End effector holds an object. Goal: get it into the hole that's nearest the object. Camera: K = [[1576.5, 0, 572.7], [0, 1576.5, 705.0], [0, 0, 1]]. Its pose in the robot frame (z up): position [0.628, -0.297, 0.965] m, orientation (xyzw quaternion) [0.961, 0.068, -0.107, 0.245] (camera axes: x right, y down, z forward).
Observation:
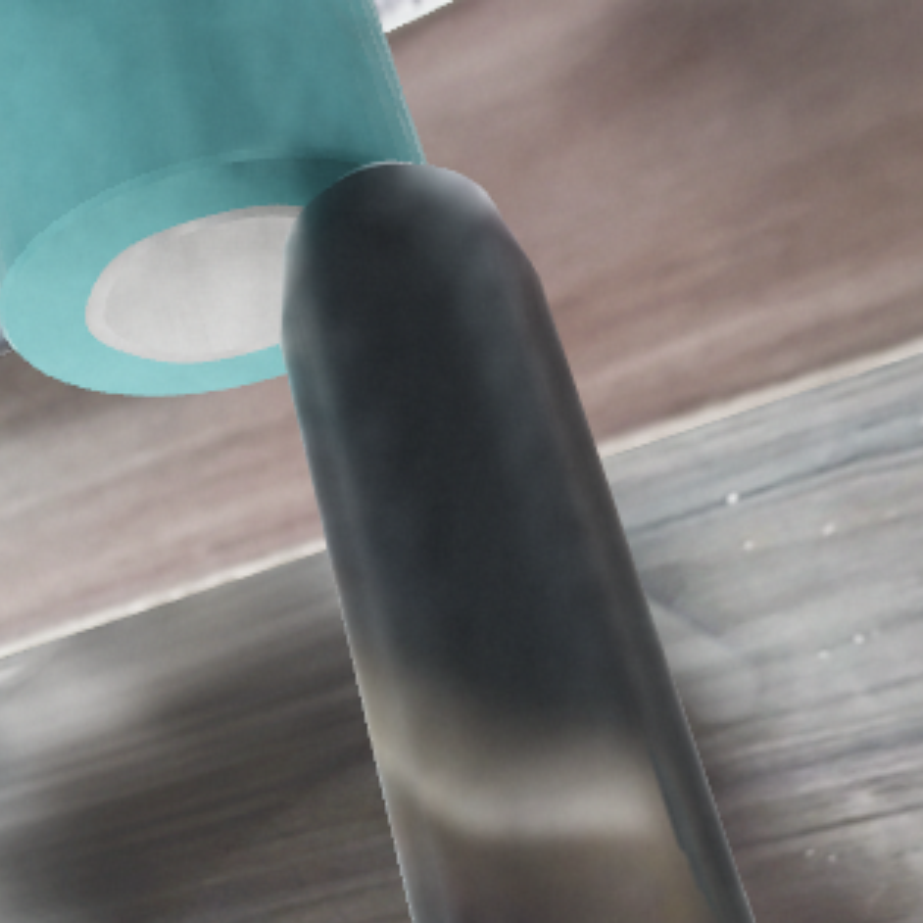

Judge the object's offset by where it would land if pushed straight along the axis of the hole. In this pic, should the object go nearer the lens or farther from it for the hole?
Farther
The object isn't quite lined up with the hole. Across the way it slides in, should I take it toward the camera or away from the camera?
away
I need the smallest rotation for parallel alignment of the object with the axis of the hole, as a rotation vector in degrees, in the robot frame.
[13, 6, -5]
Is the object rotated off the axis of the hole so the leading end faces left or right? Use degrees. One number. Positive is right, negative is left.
+2.3
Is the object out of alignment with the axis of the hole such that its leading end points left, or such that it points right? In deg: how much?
2.3° right
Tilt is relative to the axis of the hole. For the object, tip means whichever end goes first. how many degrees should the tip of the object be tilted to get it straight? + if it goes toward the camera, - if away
+15.1°
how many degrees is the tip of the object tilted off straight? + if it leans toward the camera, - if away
-15.1°
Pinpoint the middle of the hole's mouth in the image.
(232, 289)
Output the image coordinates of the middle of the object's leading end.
(379, 201)
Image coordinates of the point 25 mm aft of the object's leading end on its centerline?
(454, 468)
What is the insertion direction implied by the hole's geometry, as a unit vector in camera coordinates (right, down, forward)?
[-0.30, -0.93, 0.19]
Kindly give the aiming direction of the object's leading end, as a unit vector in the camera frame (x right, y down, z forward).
[-0.26, -0.86, 0.44]
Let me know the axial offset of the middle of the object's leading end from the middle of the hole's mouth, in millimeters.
2.6
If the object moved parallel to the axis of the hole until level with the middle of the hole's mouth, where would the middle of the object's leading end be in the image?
(370, 171)
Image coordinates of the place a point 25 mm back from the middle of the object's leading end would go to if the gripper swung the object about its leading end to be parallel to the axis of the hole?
(477, 507)
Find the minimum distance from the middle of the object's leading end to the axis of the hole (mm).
17.4
